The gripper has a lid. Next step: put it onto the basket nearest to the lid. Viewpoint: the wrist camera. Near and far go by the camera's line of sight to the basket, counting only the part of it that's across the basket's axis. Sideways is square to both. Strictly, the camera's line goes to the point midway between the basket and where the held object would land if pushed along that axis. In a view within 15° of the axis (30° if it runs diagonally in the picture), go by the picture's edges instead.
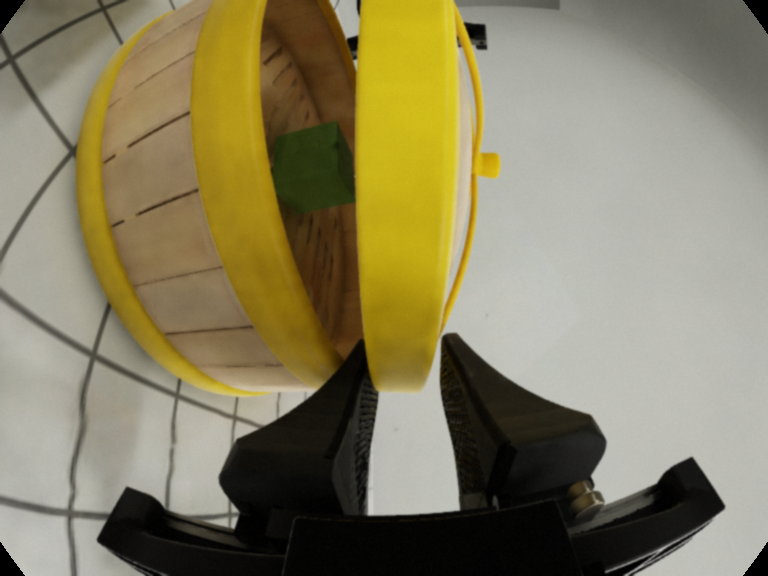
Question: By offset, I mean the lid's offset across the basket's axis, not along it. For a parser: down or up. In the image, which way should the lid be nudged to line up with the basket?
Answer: down
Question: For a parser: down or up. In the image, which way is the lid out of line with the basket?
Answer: up
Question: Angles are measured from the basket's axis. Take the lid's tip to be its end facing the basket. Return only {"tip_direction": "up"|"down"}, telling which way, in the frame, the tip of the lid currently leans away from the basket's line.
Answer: {"tip_direction": "up"}
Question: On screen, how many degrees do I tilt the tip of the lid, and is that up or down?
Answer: 10°, down
